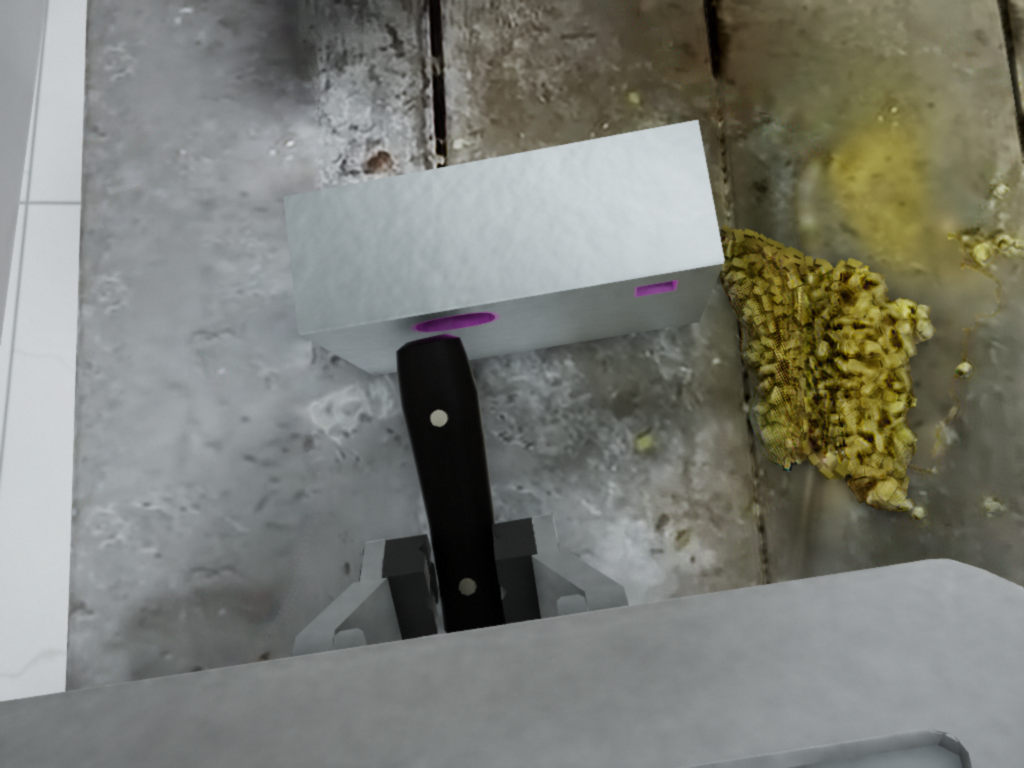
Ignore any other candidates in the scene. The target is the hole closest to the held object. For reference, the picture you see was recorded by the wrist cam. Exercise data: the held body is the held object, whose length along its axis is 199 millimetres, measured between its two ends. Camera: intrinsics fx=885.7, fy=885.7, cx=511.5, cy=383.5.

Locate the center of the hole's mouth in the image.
(455, 322)
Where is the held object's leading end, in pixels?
(430, 336)
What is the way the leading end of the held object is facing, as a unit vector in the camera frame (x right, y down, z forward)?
[-0.15, -0.99, -0.02]
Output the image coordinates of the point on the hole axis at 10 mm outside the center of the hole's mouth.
(460, 363)
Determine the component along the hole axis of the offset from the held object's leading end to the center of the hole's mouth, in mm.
2.5 mm
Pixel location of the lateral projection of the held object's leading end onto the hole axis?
(456, 332)
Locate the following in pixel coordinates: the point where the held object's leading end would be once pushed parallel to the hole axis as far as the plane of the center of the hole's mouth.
(428, 326)
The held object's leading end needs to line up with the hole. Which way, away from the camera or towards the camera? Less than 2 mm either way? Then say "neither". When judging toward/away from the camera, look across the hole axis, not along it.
neither
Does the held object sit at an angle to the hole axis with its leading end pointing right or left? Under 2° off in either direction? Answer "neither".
neither
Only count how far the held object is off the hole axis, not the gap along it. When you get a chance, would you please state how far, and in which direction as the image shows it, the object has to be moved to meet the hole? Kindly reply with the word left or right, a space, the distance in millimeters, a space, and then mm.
right 6.4 mm
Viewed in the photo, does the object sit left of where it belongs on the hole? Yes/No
Yes
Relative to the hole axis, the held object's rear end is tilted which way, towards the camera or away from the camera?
away
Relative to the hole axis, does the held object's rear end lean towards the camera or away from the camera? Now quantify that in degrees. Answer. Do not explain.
away, 10°
